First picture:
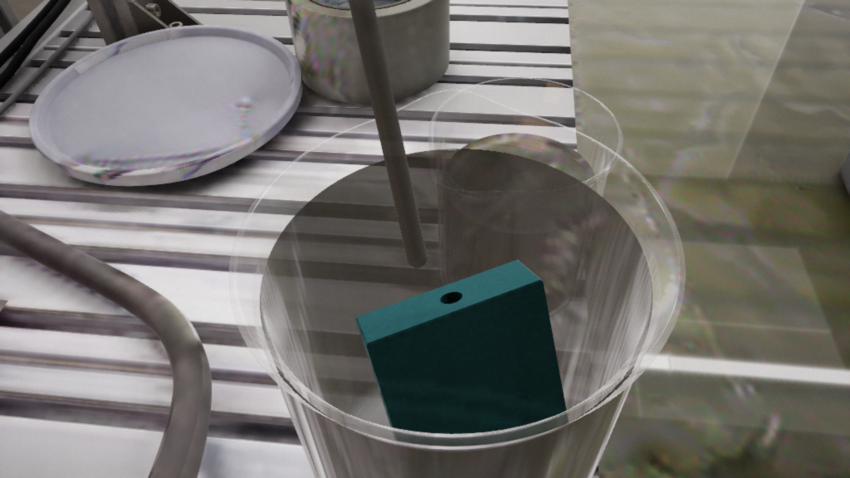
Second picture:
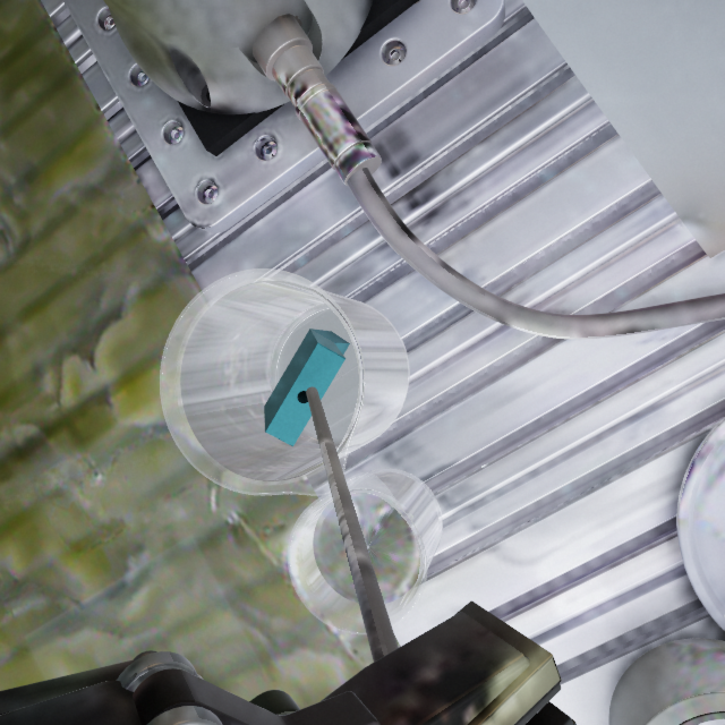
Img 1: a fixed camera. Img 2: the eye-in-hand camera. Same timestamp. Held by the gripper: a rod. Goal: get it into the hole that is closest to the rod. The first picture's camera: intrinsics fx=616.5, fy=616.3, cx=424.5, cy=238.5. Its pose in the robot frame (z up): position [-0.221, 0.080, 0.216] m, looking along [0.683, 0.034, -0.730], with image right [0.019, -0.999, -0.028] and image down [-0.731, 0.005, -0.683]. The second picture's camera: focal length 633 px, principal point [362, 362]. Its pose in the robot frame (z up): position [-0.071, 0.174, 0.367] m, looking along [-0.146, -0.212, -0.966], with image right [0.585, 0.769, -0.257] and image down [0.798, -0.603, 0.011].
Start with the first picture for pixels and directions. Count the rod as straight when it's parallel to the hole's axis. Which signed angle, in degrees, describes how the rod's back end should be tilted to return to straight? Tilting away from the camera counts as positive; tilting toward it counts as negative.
-2°
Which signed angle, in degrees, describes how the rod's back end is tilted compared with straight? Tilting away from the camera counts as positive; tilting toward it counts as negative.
+2°
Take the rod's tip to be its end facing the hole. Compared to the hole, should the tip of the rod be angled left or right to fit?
Right.
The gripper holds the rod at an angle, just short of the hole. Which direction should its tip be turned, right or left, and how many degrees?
Right, 2 degrees
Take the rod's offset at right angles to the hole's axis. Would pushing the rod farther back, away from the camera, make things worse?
No
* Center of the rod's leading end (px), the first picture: [419, 267]
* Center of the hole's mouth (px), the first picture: [451, 297]
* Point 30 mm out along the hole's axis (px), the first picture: [425, 196]
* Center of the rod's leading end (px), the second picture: [311, 391]
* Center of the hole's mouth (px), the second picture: [303, 397]
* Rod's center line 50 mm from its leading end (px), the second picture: [322, 428]
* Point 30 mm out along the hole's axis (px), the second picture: [308, 413]
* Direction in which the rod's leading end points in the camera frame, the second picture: [-0.16, -0.24, 0.96]
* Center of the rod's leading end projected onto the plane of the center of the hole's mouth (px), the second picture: [309, 385]
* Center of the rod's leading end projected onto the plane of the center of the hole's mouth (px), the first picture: [429, 306]
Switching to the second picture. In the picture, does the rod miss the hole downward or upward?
It misses upward in the picture.
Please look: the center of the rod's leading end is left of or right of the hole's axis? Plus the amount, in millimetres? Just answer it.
Right, 2.8 mm
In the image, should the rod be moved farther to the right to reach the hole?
No
